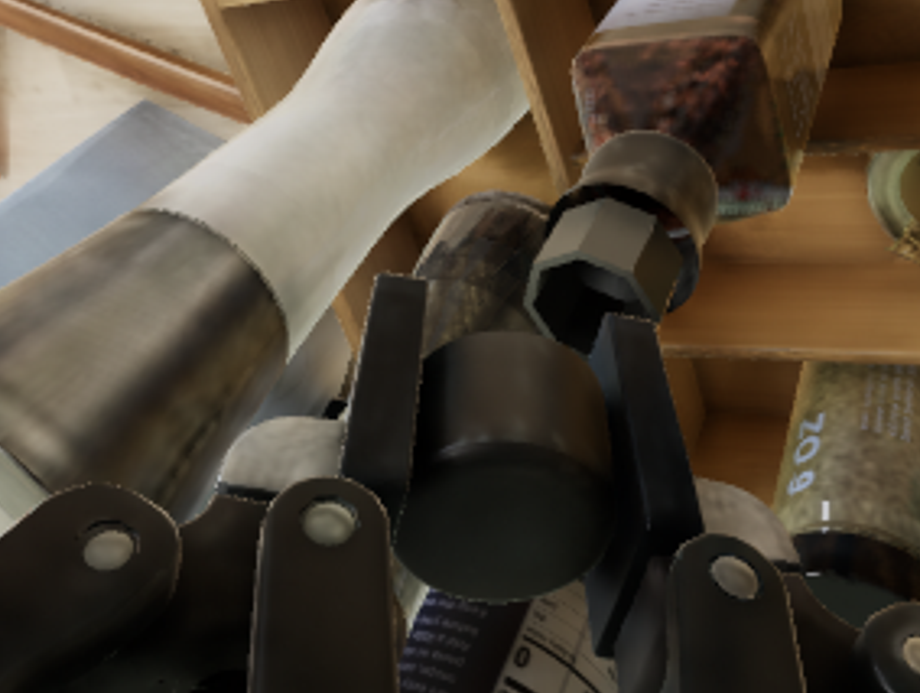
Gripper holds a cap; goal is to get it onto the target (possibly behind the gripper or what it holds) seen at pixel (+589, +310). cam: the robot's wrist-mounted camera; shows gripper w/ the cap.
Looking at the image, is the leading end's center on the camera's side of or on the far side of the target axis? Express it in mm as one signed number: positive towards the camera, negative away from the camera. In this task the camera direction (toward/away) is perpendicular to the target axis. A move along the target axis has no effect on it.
2
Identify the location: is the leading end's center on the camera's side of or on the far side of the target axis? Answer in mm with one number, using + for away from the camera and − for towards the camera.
-2
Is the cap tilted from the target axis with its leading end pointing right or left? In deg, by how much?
left, 22 degrees
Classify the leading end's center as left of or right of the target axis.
left
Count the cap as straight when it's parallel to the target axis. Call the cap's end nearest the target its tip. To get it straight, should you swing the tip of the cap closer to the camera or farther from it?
closer
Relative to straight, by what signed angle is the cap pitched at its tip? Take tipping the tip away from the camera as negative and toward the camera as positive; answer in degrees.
-8°
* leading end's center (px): [502, 407]
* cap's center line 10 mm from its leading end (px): [501, 471]
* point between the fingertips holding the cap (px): [499, 348]
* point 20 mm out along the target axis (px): [542, 406]
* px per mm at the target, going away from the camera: 4.8
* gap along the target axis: 25 mm
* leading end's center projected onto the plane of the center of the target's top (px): [566, 288]
